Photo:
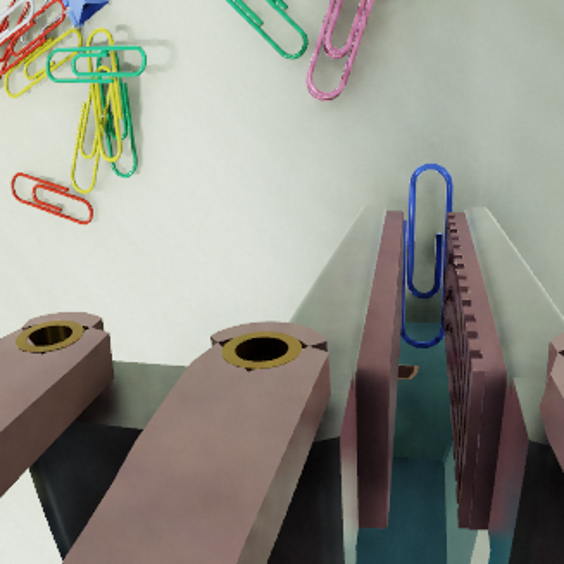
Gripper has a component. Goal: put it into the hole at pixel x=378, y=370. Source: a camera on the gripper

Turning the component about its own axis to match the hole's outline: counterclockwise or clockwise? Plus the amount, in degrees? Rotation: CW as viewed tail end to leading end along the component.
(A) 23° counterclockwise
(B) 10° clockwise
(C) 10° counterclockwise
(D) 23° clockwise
B

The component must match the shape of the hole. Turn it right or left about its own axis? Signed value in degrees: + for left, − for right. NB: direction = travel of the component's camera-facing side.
10

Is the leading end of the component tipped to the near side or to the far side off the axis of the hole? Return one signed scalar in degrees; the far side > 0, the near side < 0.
1

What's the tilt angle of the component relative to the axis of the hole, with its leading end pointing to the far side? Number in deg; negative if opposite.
1

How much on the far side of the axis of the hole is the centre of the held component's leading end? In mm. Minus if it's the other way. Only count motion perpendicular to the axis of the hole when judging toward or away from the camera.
-0.4

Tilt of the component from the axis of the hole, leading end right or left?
Left

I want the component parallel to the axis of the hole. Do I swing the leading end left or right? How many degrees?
Right, 4°

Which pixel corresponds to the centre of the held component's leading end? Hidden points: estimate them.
(421, 348)

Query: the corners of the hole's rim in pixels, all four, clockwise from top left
(348, 362), (416, 366), (410, 378), (339, 374)

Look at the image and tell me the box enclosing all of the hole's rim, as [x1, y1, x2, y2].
[339, 362, 416, 378]

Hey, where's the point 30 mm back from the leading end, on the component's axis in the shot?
(426, 184)

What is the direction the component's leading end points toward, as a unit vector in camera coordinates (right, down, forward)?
[-0.01, 0.96, 0.28]

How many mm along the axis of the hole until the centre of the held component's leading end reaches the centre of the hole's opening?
4.1 mm

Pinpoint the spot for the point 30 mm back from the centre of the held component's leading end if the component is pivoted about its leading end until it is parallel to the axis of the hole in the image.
(412, 184)

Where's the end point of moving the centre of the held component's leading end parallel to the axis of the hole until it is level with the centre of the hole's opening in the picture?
(422, 368)
